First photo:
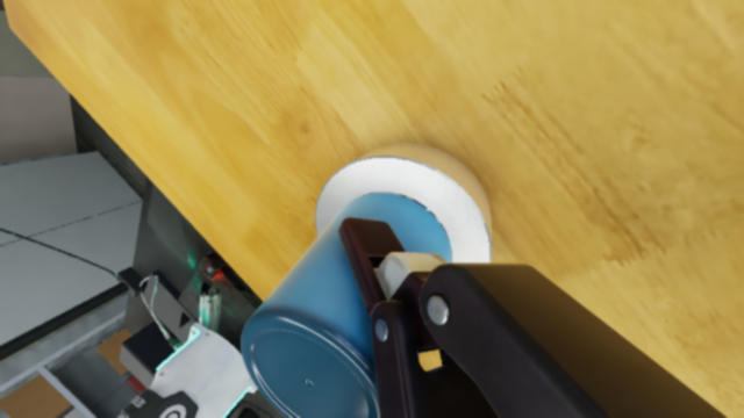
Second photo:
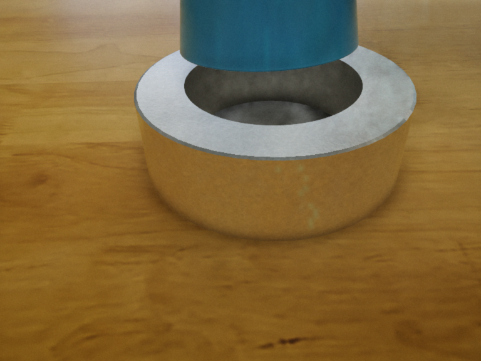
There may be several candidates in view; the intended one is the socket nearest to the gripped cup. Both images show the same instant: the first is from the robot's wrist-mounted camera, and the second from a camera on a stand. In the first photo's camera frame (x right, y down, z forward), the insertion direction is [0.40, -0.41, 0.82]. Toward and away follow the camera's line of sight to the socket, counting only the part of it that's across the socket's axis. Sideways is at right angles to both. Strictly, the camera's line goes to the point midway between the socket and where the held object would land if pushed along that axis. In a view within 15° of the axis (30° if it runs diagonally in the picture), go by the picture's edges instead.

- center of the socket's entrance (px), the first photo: (390, 246)
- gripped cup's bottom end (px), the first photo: (386, 253)
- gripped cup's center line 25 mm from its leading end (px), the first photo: (372, 276)
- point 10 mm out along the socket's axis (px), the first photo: (385, 254)
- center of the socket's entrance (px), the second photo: (272, 79)
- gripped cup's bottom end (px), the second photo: (267, 44)
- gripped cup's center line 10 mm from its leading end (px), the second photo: (267, 20)
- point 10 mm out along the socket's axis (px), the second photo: (272, 58)
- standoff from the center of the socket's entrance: 14.5 mm
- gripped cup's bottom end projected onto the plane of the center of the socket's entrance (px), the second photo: (267, 74)
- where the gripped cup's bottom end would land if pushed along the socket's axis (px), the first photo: (394, 240)

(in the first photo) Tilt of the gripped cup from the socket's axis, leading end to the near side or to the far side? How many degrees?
6.3 deg to the far side

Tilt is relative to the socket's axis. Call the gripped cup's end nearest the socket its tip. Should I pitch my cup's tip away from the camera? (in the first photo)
No.

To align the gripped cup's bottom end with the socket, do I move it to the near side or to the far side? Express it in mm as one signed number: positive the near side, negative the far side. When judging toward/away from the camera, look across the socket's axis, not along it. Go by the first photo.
-5.6

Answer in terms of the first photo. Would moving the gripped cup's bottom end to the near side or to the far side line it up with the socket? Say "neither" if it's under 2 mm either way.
far side

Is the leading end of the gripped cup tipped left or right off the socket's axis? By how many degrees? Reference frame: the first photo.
0.6 deg left

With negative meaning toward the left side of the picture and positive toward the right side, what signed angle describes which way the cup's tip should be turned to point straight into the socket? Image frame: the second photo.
-2.1°

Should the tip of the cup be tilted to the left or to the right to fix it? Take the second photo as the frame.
The tip should be tilted to the left.
